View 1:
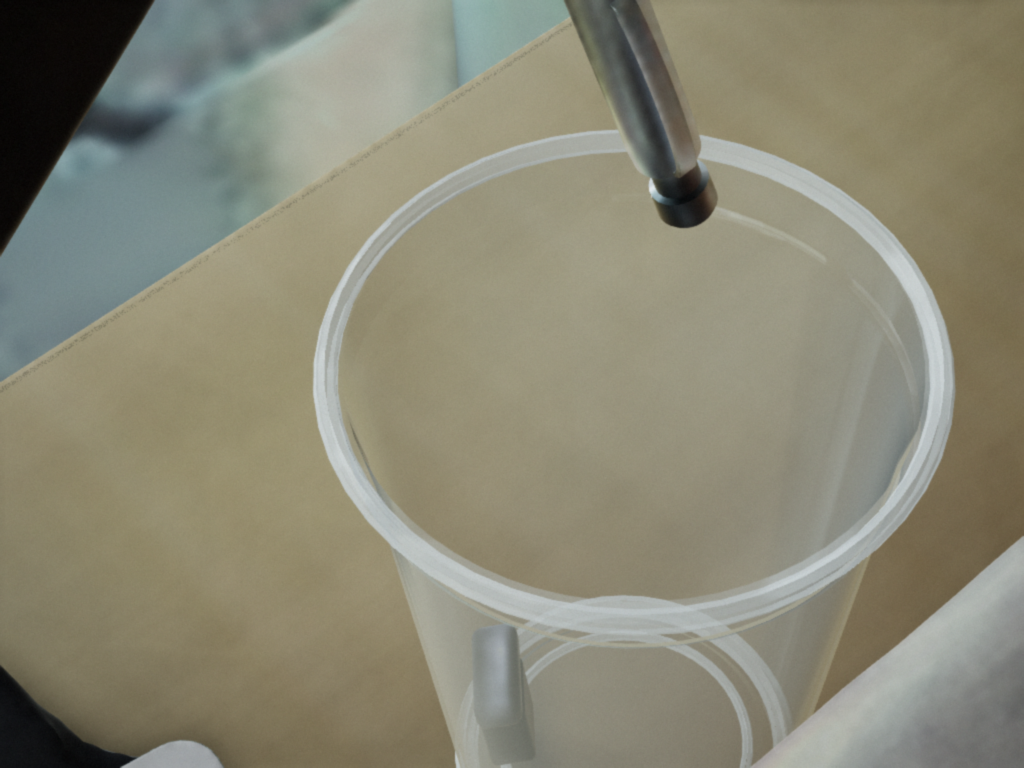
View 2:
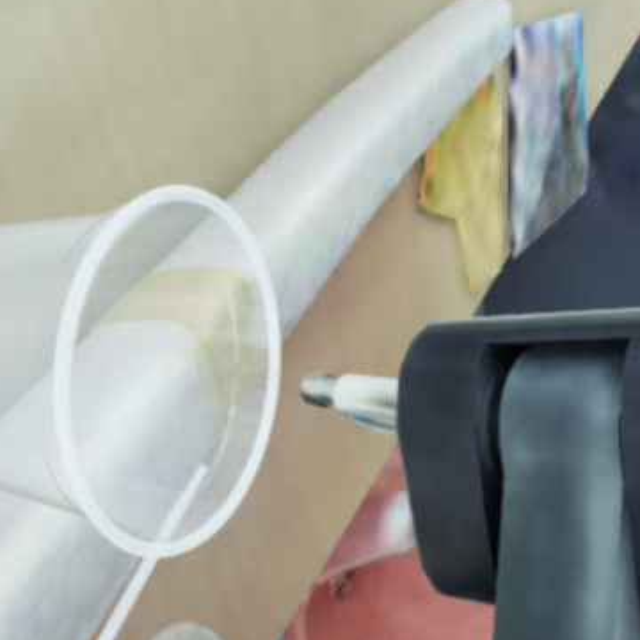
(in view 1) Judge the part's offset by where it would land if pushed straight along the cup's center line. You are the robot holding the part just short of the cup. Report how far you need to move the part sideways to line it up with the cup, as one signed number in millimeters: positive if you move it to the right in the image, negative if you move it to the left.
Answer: -7.3 mm
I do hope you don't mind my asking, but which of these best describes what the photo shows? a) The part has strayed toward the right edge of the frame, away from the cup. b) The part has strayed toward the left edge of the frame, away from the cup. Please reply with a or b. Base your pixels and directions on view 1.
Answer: a
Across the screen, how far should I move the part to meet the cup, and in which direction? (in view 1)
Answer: 7.3 mm to the left
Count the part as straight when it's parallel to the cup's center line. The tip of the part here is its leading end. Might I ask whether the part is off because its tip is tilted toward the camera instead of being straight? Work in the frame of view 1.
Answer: No
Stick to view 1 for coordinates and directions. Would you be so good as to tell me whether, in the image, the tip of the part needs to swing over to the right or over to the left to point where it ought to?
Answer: It needs to swing 16° over to the left.
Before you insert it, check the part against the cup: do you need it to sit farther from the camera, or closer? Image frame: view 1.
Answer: Closer
